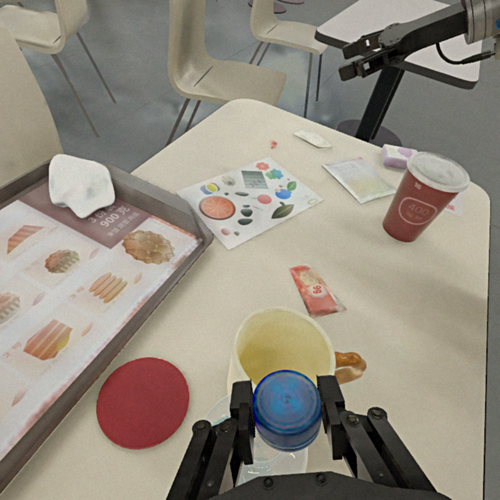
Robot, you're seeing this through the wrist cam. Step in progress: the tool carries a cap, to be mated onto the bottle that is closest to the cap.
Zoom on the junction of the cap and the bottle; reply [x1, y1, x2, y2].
[210, 360, 350, 500]
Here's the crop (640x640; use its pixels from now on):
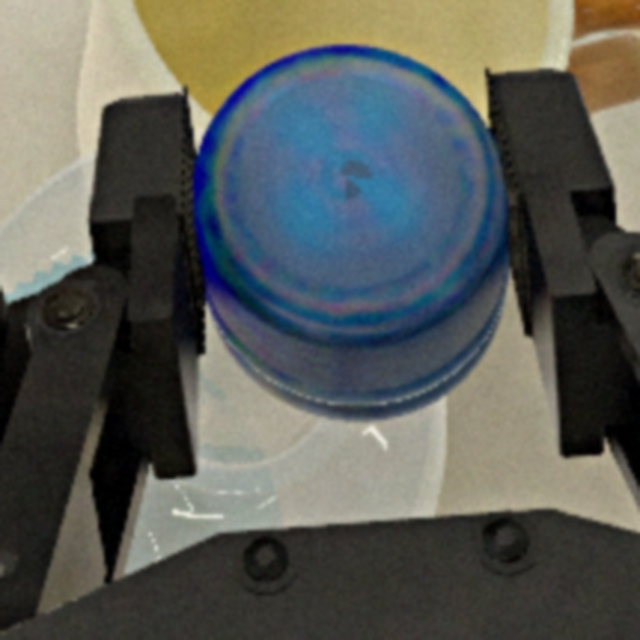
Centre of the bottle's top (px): (257, 290)
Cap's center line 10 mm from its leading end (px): (349, 213)
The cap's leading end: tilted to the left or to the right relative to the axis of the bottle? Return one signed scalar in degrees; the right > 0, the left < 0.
14.2
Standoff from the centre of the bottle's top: 1.03 cm
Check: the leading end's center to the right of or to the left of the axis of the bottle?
Right
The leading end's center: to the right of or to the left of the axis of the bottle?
Right
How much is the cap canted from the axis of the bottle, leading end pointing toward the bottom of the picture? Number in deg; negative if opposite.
9.9
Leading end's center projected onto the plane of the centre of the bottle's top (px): (331, 293)
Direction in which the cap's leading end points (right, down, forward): [0.10, 0.78, 0.62]
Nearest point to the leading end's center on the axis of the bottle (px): (276, 259)
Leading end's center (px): (352, 263)
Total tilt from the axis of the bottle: 17.4°
